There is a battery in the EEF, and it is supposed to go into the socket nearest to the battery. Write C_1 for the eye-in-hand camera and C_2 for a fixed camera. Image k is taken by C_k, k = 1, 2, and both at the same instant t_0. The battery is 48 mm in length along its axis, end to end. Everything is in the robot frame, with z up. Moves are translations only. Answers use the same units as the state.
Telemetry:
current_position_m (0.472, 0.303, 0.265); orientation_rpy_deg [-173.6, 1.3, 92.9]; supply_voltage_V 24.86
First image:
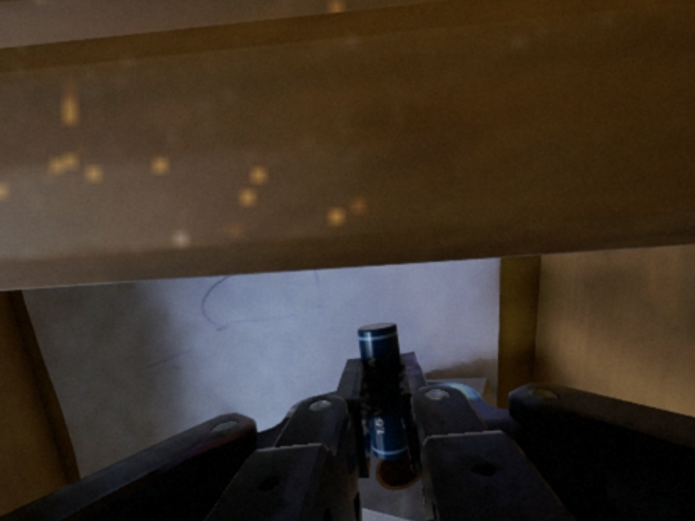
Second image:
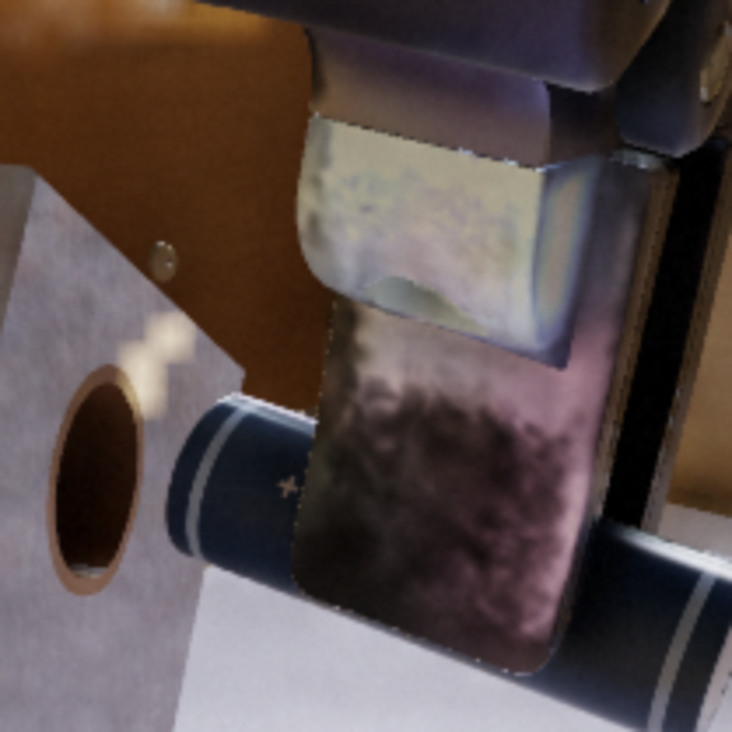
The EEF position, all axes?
(0.472, 0.303, 0.265)
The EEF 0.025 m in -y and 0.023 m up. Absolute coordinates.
(0.472, 0.278, 0.288)
